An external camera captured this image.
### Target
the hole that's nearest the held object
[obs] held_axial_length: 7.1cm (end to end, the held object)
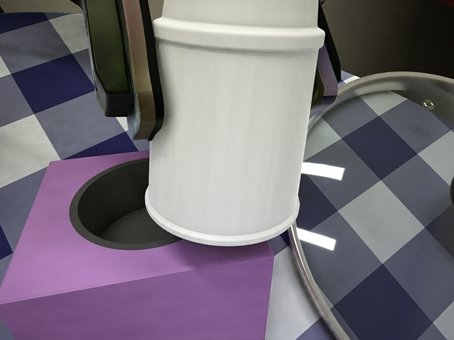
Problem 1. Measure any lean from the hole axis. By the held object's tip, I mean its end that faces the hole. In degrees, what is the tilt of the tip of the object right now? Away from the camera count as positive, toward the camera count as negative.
-5.7°
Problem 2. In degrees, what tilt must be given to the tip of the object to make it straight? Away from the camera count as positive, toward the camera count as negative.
+5.7°
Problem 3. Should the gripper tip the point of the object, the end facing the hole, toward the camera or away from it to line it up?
Away from it
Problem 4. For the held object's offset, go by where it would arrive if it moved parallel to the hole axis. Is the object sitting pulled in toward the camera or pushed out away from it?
Pulled in toward the camera, 26.5 mm.
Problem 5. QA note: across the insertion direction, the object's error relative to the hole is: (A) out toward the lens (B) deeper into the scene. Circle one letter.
A
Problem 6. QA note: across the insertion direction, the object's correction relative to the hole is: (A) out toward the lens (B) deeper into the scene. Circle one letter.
B
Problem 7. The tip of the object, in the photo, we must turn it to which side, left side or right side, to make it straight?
right
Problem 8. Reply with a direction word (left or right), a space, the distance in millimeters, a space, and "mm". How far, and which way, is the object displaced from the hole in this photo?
right 24.9 mm
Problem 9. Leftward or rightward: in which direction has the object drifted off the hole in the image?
Rightward
